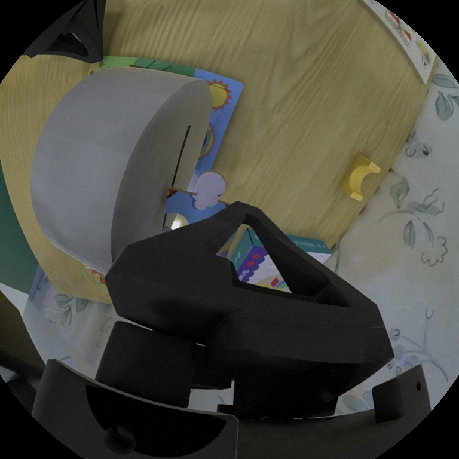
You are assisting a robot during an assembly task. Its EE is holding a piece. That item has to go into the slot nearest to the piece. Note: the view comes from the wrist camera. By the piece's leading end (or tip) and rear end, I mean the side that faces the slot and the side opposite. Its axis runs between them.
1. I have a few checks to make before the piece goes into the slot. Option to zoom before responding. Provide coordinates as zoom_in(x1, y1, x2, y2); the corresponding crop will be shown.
zoom_in(40, 20, 320, 300)
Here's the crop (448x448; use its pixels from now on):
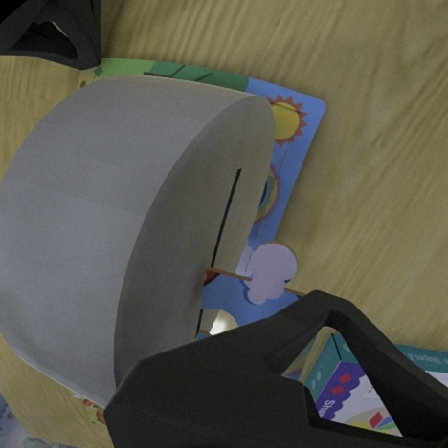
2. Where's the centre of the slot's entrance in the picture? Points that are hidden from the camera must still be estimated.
x=212, y=265
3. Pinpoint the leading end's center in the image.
x=199, y=319
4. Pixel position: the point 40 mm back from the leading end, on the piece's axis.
x=304, y=348
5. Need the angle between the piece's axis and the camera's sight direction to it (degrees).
77.8°
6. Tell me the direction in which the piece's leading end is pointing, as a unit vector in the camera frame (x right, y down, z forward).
[-0.95, -0.27, -0.13]
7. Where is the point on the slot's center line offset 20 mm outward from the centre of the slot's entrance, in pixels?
x=261, y=284
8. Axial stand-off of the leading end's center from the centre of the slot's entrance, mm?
3.4 mm
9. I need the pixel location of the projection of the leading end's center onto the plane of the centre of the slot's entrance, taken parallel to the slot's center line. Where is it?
x=191, y=315
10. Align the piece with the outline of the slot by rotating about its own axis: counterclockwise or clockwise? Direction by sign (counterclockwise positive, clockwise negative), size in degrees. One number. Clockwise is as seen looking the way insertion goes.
+0.3
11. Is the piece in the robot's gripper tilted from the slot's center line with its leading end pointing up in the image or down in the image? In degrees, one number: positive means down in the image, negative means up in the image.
+5.6
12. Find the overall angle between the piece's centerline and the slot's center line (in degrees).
5.6°
